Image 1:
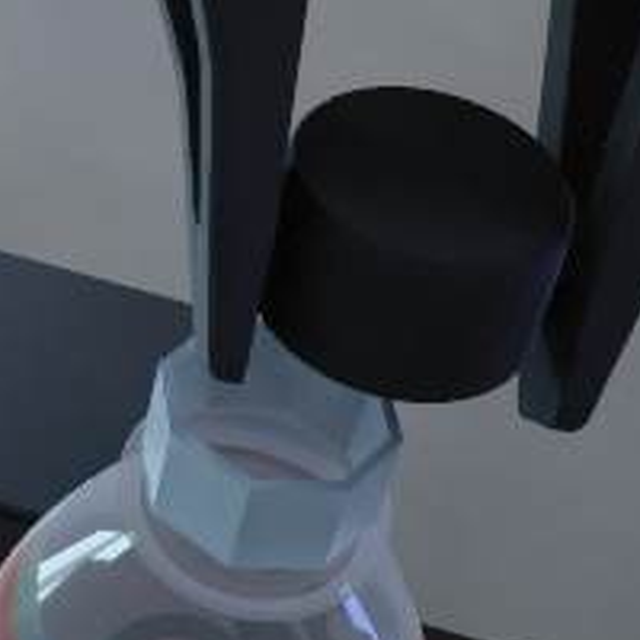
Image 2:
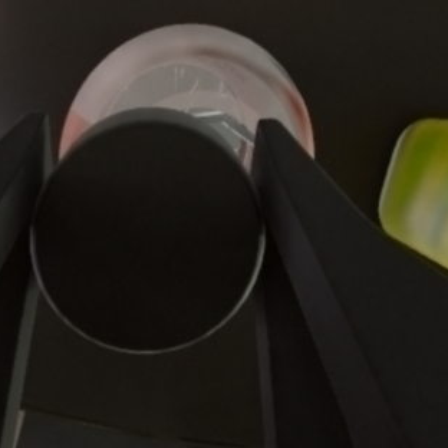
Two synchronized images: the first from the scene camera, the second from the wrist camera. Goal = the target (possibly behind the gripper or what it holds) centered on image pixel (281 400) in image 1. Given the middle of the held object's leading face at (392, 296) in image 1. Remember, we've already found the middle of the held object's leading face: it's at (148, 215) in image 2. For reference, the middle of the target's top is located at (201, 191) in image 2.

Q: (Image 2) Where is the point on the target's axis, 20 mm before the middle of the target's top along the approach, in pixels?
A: (211, 211)

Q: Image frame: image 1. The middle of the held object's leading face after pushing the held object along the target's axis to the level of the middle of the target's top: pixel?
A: (359, 400)

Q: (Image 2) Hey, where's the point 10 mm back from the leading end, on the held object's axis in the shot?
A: (148, 233)

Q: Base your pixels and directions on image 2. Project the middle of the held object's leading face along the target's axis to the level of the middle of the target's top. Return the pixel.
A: (149, 200)

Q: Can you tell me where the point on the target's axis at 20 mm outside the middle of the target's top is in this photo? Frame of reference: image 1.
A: (319, 264)

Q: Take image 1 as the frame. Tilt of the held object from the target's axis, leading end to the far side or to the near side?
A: Near side

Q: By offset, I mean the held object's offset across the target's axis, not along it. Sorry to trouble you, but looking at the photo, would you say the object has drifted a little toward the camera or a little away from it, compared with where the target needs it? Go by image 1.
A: away

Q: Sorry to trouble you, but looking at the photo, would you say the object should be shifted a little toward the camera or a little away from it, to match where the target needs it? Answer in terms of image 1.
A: toward

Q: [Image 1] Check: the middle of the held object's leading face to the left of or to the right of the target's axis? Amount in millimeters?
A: 8.0 mm right

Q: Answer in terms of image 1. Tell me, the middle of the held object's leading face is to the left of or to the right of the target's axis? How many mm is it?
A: 8.0 mm right
